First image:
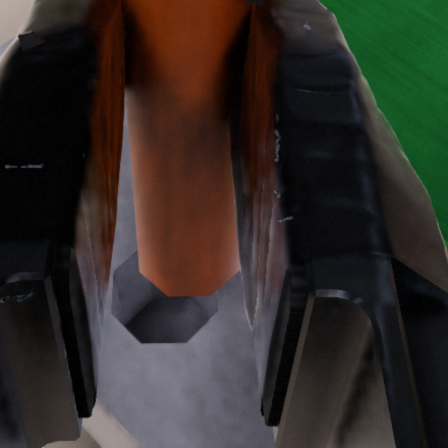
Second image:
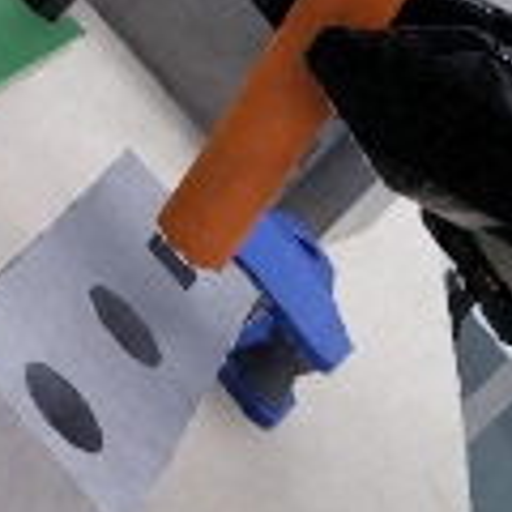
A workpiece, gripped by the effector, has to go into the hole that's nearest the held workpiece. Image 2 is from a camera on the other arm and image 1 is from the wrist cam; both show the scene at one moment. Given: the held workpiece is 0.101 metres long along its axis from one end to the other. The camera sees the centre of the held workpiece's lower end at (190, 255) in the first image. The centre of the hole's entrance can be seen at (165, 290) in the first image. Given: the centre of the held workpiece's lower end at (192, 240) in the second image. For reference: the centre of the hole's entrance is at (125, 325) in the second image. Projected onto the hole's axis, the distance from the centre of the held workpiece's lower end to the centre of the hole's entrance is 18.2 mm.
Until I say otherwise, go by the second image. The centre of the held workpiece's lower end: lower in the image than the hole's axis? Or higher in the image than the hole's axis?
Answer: higher
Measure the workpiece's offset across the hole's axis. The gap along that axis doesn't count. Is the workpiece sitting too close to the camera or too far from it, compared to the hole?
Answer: Too far
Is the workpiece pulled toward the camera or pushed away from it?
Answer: pushed
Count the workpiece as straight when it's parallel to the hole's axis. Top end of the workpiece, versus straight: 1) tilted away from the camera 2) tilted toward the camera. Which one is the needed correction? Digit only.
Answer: 1
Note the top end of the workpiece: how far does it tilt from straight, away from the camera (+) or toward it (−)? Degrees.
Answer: -10°
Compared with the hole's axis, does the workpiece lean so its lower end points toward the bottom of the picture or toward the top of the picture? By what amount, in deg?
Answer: down, 9°
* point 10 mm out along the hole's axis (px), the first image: (163, 267)
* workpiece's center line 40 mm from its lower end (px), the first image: (187, 55)
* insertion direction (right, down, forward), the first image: [-0.06, 0.59, 0.80]
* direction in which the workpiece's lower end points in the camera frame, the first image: [-0.05, 0.76, 0.65]
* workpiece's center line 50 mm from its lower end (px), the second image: (344, 9)
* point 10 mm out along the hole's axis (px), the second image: (164, 287)
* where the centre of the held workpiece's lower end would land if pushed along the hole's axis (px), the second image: (122, 310)
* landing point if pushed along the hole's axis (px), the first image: (191, 299)
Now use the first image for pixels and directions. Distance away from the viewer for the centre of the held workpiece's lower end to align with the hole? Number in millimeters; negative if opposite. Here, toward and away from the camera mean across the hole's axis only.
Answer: 1.9
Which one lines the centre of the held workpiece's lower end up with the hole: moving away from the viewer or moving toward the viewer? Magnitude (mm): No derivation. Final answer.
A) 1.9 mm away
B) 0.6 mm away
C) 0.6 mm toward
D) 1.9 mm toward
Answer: A
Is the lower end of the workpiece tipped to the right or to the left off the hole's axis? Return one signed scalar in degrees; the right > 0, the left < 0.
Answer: -1
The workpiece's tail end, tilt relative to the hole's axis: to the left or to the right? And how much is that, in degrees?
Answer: right, 1°
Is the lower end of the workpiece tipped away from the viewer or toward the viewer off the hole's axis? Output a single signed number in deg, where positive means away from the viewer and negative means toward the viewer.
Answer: -13
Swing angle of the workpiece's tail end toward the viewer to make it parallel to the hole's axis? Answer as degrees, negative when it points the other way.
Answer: 13
